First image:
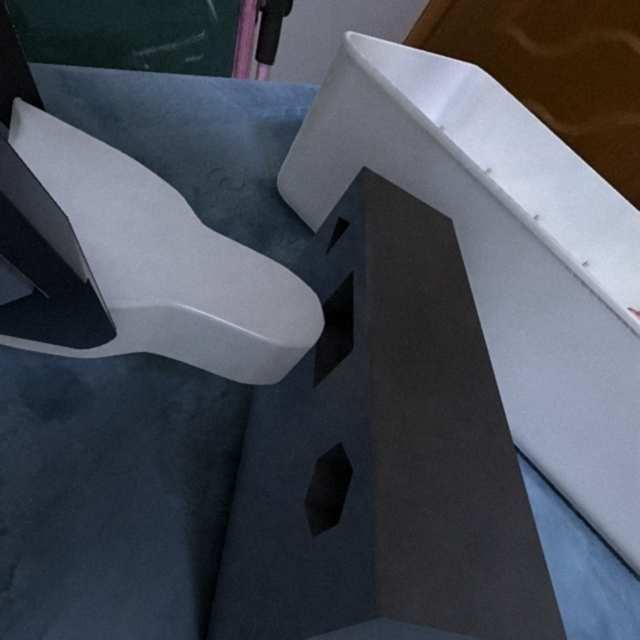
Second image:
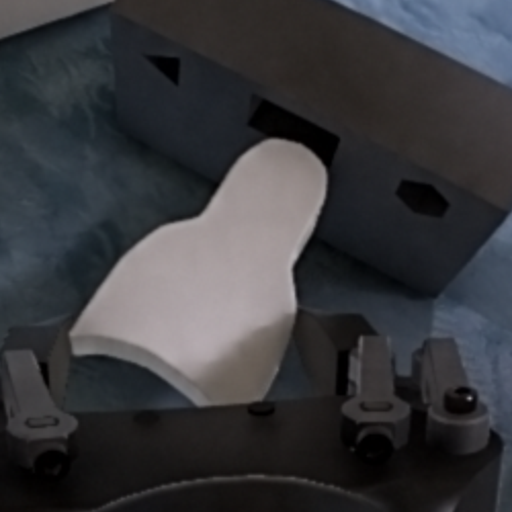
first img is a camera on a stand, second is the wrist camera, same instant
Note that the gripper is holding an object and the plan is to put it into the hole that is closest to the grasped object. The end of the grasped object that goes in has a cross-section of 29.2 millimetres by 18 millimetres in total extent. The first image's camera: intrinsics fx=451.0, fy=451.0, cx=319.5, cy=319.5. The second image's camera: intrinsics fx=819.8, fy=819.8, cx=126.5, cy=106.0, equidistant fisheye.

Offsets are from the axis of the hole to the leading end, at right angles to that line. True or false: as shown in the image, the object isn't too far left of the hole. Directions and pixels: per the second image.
True
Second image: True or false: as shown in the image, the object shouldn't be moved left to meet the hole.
False
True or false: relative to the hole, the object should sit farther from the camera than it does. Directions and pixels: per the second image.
False
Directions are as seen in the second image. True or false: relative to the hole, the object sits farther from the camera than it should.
True
